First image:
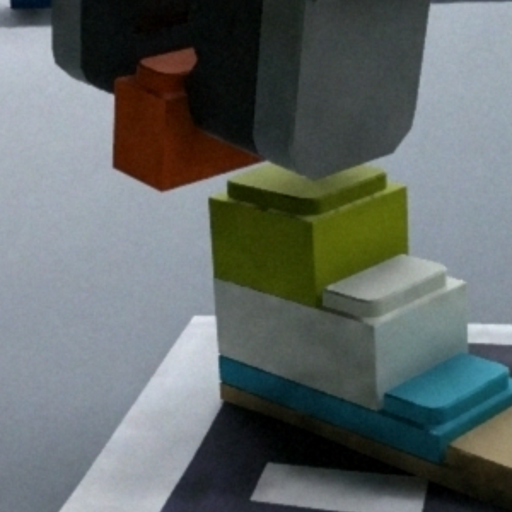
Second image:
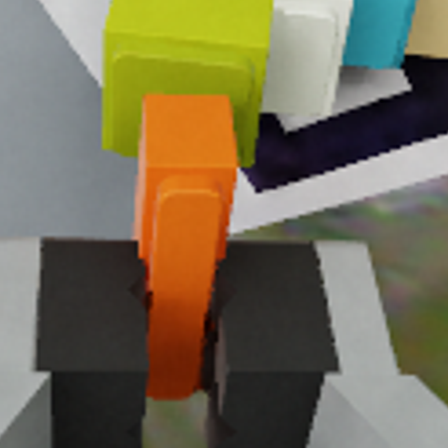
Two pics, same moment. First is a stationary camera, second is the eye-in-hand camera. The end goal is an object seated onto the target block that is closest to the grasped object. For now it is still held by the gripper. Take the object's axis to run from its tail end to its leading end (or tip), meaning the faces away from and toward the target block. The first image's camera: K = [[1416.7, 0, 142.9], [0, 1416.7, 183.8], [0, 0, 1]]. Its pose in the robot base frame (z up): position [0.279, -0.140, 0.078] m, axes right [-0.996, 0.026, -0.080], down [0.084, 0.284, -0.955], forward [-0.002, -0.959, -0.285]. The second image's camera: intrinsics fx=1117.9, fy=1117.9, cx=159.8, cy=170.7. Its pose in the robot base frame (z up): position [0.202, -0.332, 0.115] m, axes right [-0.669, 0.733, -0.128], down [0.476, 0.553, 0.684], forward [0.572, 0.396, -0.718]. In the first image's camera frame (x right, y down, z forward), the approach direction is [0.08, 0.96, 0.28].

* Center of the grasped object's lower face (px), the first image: (250, 147)
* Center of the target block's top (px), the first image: (306, 174)
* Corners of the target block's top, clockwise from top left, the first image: (217, 179), (302, 151), (395, 169), (310, 201)
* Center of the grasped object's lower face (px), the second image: (173, 217)
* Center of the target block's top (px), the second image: (178, 114)
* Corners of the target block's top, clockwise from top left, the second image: (109, 49), (257, 66), (242, 174), (108, 157)
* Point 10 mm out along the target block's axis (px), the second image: (166, 185)
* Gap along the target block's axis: 5 mm
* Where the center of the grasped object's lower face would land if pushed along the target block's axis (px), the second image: (179, 180)
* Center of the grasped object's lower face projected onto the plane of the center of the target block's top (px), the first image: (253, 195)
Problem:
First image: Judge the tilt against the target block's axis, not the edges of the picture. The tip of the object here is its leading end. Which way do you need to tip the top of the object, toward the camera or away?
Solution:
away
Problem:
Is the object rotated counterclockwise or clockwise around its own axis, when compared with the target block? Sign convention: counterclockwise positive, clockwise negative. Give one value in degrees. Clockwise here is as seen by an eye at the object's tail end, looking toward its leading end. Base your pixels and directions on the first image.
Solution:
-1
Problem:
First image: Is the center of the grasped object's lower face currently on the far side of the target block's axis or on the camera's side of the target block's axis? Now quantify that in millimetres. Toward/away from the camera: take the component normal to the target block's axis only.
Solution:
Camera's side, 7 mm
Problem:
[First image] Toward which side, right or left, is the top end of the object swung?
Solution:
right
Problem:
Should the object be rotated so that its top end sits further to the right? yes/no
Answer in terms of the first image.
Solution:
no
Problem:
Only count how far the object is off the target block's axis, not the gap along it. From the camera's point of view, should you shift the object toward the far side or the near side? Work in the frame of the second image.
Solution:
The near side
